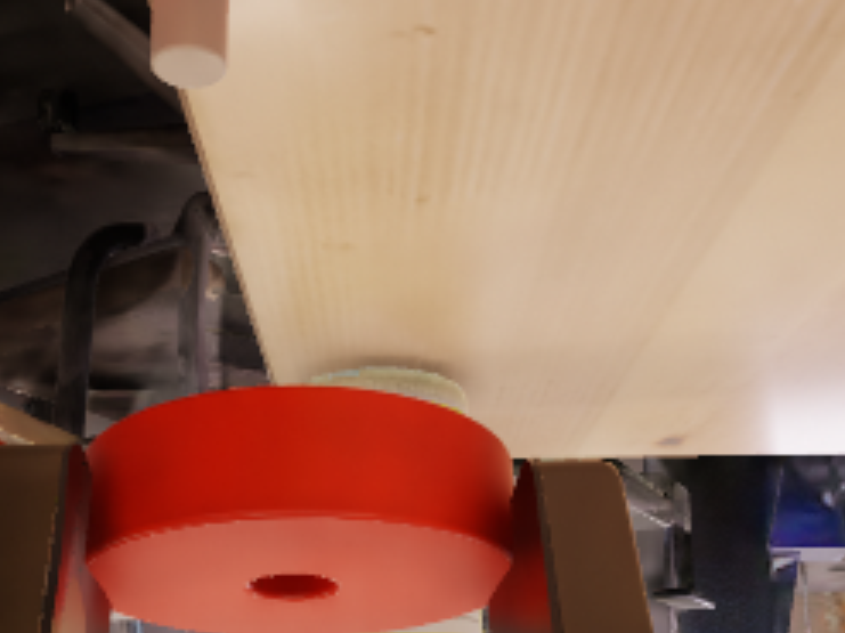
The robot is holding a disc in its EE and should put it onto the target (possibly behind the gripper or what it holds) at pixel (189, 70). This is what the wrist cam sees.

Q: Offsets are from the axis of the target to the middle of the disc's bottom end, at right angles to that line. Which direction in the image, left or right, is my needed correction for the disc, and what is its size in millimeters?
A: Left, 10 mm
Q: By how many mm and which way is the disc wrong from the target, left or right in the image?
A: 10 mm right
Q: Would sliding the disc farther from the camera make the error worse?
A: Yes
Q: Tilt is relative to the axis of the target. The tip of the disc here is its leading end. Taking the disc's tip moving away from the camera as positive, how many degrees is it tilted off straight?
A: 8.3°
